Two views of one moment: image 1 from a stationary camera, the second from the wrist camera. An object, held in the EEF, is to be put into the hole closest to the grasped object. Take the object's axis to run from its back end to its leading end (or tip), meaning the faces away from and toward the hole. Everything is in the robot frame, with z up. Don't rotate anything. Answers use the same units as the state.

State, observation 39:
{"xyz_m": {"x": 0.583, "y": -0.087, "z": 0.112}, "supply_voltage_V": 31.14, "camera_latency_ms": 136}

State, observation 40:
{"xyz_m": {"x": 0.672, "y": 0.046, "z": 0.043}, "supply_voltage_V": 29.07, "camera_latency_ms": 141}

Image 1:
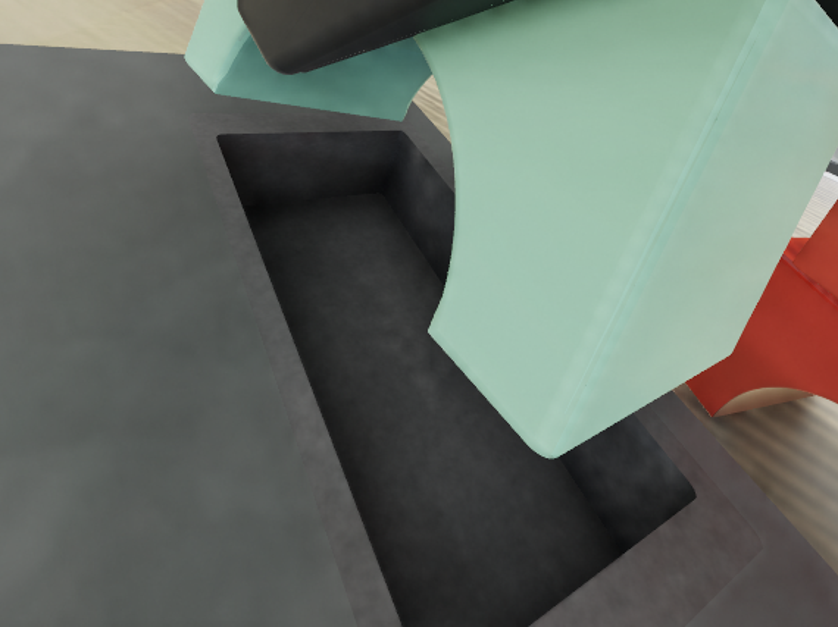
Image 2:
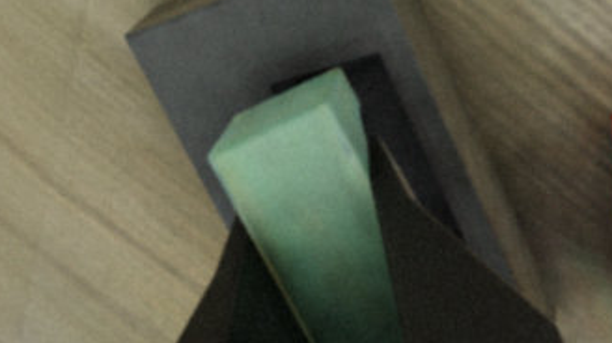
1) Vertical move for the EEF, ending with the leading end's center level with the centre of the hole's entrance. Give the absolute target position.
{"x": 0.672, "y": 0.046, "z": 0.030}
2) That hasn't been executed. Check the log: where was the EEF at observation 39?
{"x": 0.583, "y": -0.087, "z": 0.112}
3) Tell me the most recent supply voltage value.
29.07 V
